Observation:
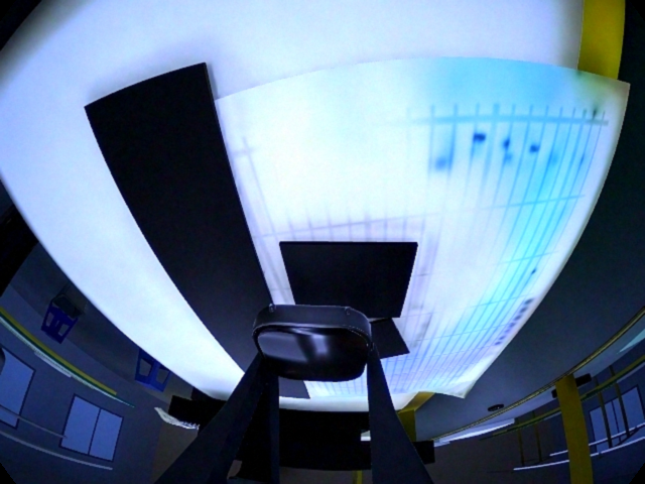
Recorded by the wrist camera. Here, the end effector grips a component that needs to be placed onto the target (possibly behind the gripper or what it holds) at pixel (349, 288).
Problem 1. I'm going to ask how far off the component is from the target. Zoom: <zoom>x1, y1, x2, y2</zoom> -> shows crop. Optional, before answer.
<zoom>190, 140, 500, 450</zoom>
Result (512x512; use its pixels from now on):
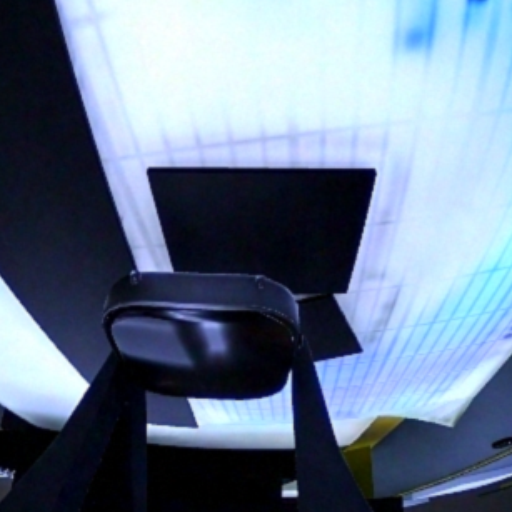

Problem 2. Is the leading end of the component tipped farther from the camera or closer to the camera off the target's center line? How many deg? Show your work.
If it were straight, the component would be seen about 64° from end-on
It's seen about 61° from end-on
Its back end leans 64 - 61 = 3° closer to the camera, so its leading end points farther from the camera
Answer: Farther, 3°

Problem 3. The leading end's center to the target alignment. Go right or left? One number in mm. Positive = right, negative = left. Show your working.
Leading end at (205, 321), target at (263, 245)
Gap along the axis ≈ 21.1 mm
Pushed straight on, it lands at (211, 251)
Its miss has a component of 51.7 px left
Scale that way ≈ 3.78 px/mm
Offset = 51.7 / 3.78 = 13.7 mm
Answer: 13.7

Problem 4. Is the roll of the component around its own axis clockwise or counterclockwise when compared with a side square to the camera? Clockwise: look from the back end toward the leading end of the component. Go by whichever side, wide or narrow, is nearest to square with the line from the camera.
Counterclockwise

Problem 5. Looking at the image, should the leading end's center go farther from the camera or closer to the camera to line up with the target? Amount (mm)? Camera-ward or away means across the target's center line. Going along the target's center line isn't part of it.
Closer, 3.5 mm

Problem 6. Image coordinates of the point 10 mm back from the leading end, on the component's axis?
(202, 358)

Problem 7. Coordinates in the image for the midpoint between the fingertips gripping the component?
(211, 349)

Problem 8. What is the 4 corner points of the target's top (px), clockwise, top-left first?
(145, 171), (385, 172), (346, 294), (174, 293)

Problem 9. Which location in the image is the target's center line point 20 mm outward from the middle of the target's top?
(263, 312)

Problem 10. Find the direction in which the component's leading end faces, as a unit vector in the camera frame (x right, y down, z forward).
[0.06, -0.65, 0.75]

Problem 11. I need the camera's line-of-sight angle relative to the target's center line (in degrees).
54°

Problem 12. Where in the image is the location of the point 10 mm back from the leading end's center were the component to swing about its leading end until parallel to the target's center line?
(202, 359)

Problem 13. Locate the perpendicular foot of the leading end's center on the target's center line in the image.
(263, 316)
